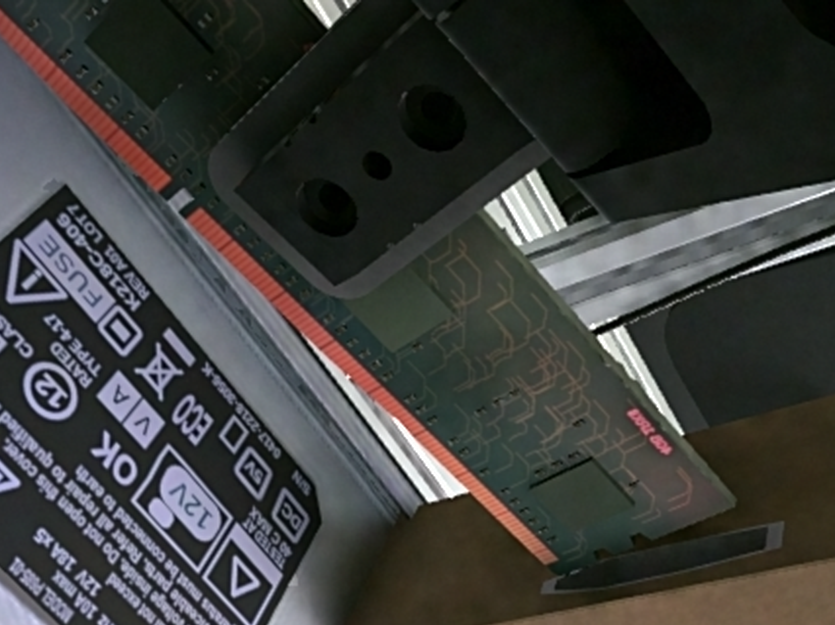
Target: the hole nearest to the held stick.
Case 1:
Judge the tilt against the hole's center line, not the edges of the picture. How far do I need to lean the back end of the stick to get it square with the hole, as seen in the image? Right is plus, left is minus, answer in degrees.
10°
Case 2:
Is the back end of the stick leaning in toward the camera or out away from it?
away
